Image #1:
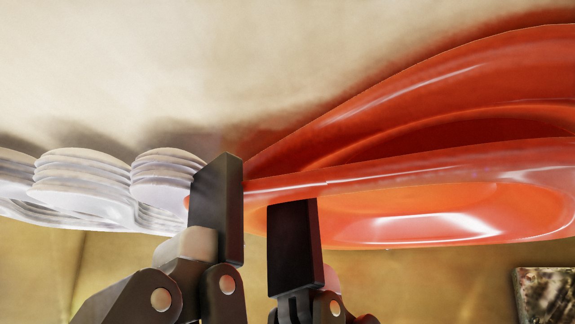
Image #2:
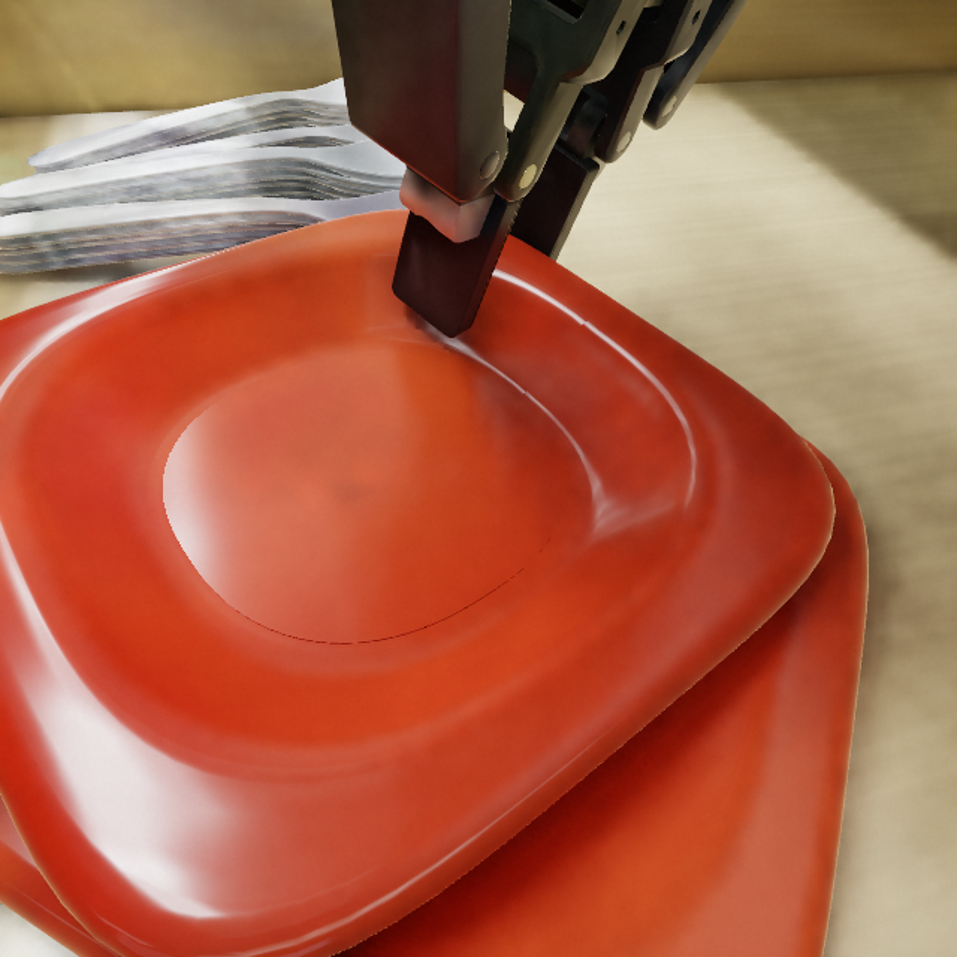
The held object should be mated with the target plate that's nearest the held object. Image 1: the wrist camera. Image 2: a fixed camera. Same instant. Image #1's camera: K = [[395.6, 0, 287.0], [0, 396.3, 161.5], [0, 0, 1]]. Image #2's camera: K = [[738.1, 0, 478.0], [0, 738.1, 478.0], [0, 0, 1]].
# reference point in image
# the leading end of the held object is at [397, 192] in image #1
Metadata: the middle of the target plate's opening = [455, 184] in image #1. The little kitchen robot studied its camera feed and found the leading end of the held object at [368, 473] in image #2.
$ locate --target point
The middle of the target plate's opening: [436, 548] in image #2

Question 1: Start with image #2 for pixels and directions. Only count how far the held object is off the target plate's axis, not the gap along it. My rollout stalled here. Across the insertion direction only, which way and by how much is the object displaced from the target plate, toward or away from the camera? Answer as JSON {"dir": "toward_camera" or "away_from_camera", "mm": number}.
{"dir": "away_from_camera", "mm": 20}
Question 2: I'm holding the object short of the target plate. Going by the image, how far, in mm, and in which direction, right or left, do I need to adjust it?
14 mm, right
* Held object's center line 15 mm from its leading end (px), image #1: [400, 225]
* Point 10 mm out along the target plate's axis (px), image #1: [458, 208]
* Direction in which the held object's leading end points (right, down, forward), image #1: [0.02, -0.94, 0.33]
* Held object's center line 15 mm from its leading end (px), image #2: [364, 419]
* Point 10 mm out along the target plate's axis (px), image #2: [438, 514]
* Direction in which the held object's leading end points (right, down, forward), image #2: [-0.06, 0.69, 0.72]
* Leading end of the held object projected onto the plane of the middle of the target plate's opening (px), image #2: [368, 474]
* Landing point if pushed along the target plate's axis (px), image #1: [397, 191]
